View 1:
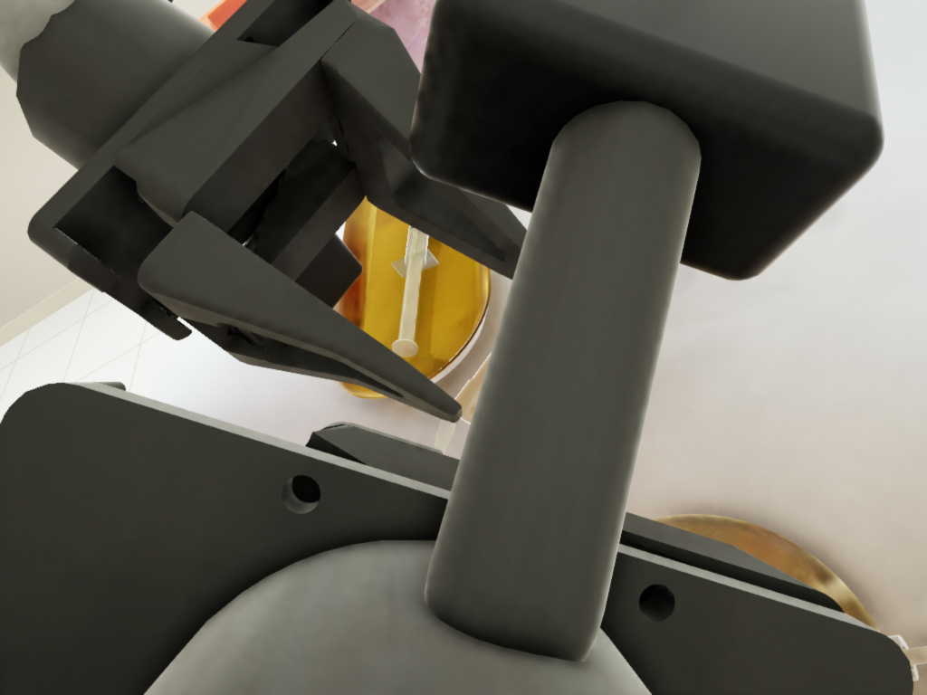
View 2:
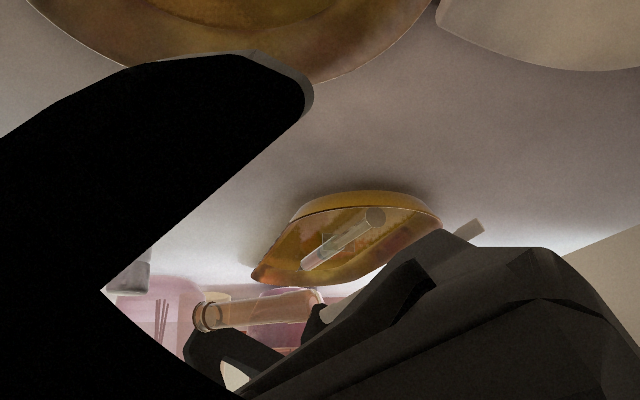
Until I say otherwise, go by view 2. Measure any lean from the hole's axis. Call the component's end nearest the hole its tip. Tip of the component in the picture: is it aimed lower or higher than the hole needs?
lower
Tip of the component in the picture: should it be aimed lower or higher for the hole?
higher
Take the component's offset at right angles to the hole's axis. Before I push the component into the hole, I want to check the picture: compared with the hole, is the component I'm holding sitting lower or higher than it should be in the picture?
lower
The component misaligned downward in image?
Yes
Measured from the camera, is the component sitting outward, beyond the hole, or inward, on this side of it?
Inward
